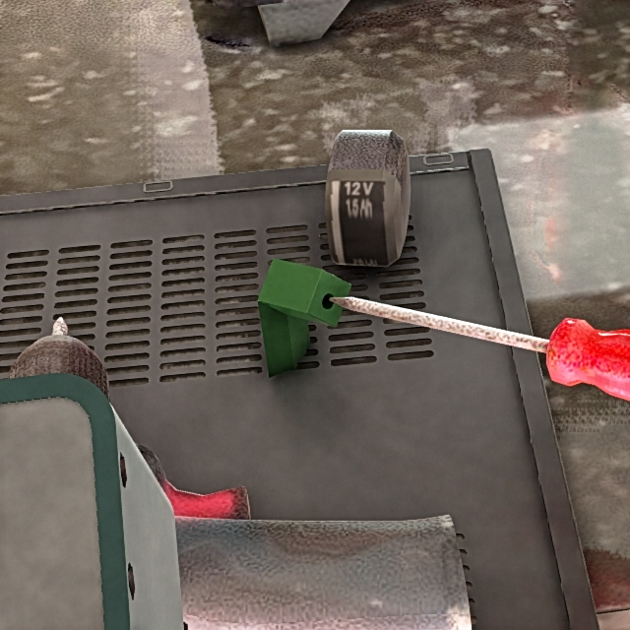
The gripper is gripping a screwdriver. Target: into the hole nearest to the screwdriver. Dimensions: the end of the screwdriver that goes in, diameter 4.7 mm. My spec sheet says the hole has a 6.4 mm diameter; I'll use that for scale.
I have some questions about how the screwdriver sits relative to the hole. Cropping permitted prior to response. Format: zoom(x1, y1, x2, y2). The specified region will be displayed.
zoom(310, 230, 430, 350)
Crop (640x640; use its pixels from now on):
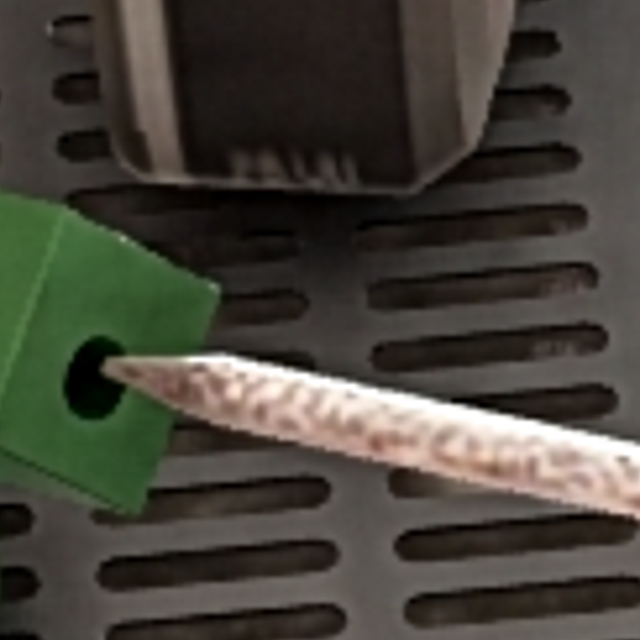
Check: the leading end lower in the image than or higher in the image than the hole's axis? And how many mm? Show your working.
Leading end at (105, 365), hole at (96, 379)
Gap along the axis ≈ 2.0 mm
Pushed straight in, it lands at (86, 361)
Its miss has a component of 15.7 px toward the top of the picture
Scale that way ≈ 13.86 px/mm
Offset = 15.7 / 13.86 = 1.1 mm
Answer: Higher, 1.1 mm
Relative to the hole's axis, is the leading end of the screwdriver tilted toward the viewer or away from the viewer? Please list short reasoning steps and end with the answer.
Leading end at (105, 365)
30 mm back along its center line: (486, 449)
If it were straight, that would be at (413, 440)
The difference has a component of 91.1 px away from the viewer
At about 9.35 px/mm, that's 91.1 / 9.35 = 9.7 mm
Its rear end leans asin(9.7 / 30) = 19° that way, so its leading end points toward the viewer
Answer: Toward
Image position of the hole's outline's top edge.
(107, 335)
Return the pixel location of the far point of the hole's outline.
(126, 386)
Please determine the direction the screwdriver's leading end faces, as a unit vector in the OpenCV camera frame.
[-0.89, -0.20, 0.42]
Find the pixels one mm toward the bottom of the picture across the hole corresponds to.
13.8
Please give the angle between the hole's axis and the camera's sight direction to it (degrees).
47°
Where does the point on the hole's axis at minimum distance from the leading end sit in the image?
(115, 384)
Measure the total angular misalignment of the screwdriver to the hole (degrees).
19°
